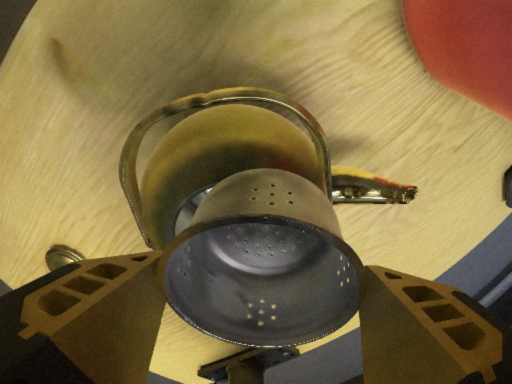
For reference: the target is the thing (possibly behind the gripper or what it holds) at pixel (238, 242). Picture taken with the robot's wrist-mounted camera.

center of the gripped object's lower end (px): [266, 228]
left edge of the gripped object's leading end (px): [204, 228]
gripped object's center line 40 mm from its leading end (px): [261, 296]
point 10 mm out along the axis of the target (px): [238, 254]
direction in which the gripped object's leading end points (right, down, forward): [0.08, -0.49, 0.87]
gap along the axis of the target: 14 mm
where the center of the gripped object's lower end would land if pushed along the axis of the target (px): [263, 211]
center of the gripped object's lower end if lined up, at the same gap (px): [239, 259]
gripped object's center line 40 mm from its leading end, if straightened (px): [279, 296]
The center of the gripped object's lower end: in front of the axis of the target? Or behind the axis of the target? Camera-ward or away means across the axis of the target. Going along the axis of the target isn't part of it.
in front
